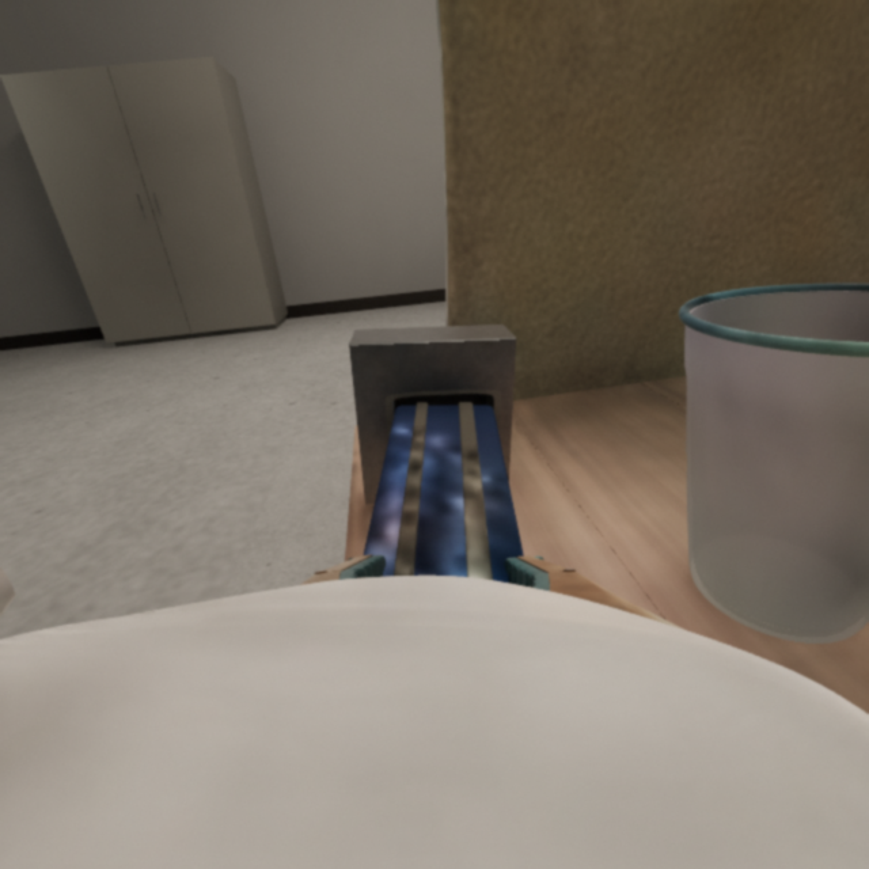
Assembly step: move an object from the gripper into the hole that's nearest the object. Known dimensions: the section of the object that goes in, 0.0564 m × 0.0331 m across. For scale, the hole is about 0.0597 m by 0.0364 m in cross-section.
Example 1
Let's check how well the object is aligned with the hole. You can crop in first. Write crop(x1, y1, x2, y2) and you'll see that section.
crop(300, 360, 590, 650)
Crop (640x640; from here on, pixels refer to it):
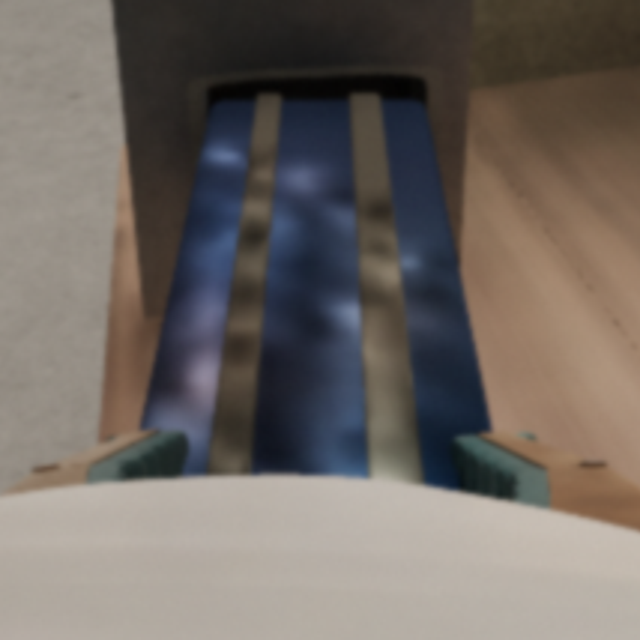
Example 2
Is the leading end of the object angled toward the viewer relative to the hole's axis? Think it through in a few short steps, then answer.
Leading end at (318, 147)
50 mm back along its center line: (317, 251)
If it were straight, that would be at (337, 237)
The difference has a component of 10.8 px away from the viewer
At about 3.9 px/mm, that's 10.8 / 3.9 = 2.8 mm
Its rear end leans asin(2.8 / 50) = 3° that way, so its leading end points toward the viewer
Final answer: yes
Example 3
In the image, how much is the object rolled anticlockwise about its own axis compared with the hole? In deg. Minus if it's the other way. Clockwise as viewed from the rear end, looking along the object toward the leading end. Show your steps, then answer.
Across its leading end, its midline runs from (215, 147) to (421, 147)
Matched to the hole, that would run from (215, 148) to (421, 146)
So it's rolled about 0°
Final answer: 0
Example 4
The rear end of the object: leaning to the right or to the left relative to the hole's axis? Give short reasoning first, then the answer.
Leading end at (318, 147)
50 mm back along its center line: (317, 251)
If it were straight, that would be at (337, 237)
The difference has a component of 23.2 px to the left
At about 4.46 px/mm, that's 23.2 / 4.46 = 5.2 mm
Its rear end leans asin(5.2 / 50) = 6° that way, so its leading end points to the right
Final answer: left
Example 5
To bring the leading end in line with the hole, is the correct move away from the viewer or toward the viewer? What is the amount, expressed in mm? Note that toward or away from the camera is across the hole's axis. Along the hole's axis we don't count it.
toward, 0.2 mm
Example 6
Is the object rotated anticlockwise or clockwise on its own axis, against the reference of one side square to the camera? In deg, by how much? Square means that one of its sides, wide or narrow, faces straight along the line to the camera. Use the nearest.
anticlockwise, 1°
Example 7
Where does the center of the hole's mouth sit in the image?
(317, 140)
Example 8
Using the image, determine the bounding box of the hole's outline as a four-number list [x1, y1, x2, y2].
[203, 71, 427, 205]
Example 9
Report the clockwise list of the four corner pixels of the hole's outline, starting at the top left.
(203, 81), (427, 71), (423, 194), (210, 205)
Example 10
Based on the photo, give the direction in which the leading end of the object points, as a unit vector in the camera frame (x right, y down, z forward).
[0.02, -0.48, 0.88]
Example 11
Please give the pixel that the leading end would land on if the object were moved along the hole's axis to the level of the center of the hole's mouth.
(316, 140)
